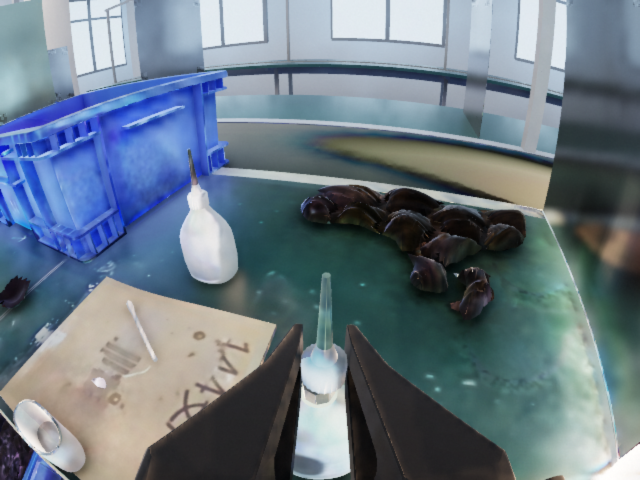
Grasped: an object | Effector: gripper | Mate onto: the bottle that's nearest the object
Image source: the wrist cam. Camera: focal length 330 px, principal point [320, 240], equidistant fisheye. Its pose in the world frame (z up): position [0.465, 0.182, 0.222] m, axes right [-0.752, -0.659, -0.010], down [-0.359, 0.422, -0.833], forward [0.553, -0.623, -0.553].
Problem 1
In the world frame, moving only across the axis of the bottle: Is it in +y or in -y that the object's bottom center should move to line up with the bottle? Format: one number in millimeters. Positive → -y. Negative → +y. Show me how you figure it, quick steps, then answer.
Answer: Move right ≈ -1.9 mm, along [-0.75, -0.67, 0.00]
Move away from the camera ≈ -0.3 mm, along [0.67, -0.75, 0.00]
y: -1.9 × -0.67 + -0.3 × -0.75 = 1.5 mm
=> -1.5
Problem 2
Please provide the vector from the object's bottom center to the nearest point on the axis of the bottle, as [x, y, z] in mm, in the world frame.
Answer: [1.2, 1.5, 0.0]
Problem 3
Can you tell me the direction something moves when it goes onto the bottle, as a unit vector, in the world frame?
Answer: [0.00, 0.00, -1.00]
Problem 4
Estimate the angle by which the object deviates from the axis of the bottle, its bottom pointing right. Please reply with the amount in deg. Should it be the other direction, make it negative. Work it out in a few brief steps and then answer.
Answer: Bottom at [323, 375]
30 mm back along its center line: [325, 319]
If it were straight, that would be at [323, 319]
The difference has a component of 1.7 px right
At about 3.45 px/mm, that's 1.7 / 3.45 = 0.5 mm
Its tail end leans asin(0.5 / 30) = 1° that way, so its bottom points left
=> -1
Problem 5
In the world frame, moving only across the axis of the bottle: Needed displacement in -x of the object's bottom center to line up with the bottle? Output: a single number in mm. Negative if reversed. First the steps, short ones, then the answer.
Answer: Move right ≈ -1.9 mm, along [-0.75, -0.67, 0.00]
Move away from the camera ≈ -0.3 mm, along [0.67, -0.75, 0.00]
x: -1.9 × -0.75 + -0.3 × 0.67 = 1.2 mm
=> -1.2
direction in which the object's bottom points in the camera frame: [-0.01, 0.83, 0.55]
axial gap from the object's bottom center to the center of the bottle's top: 3.1 mm
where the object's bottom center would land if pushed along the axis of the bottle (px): [323, 379]
